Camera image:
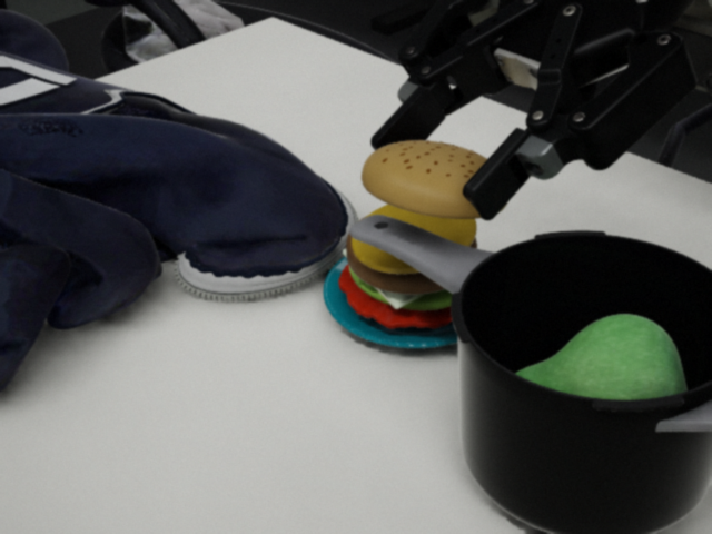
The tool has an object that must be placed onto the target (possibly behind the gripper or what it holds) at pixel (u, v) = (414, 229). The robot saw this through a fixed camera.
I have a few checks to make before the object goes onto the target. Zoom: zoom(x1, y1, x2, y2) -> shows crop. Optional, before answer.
zoom(260, 140, 600, 480)
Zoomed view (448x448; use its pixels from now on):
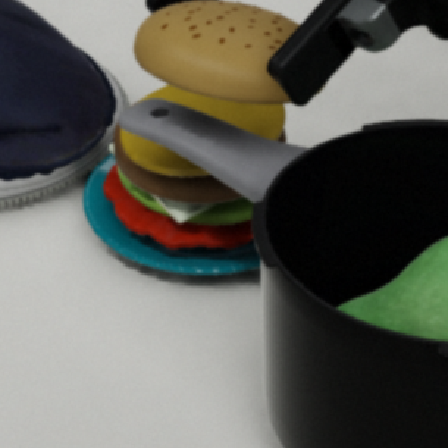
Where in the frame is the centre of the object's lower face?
x=228, y=69
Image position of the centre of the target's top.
x=203, y=117
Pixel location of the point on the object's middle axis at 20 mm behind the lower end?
x=238, y=14
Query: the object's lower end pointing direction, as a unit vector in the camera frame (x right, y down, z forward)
[-0.14, 0.90, 0.41]
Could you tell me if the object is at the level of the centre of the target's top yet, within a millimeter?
No
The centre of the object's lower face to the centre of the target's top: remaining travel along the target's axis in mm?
47.8 mm
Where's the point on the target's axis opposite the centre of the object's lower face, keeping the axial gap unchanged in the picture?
x=204, y=10
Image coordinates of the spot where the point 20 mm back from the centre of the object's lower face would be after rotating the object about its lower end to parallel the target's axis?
x=229, y=18
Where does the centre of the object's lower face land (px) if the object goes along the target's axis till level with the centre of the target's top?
x=226, y=181
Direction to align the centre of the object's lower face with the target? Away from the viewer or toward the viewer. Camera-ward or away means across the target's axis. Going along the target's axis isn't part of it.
Away
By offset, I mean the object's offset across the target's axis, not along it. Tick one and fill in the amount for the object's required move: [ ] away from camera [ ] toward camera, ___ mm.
Away from camera, 42.5 mm
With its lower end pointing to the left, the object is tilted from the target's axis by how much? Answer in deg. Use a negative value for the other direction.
8.8
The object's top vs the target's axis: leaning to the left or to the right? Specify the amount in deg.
Right, 8.8°
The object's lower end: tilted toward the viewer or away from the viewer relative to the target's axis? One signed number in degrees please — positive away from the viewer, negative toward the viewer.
-11.7
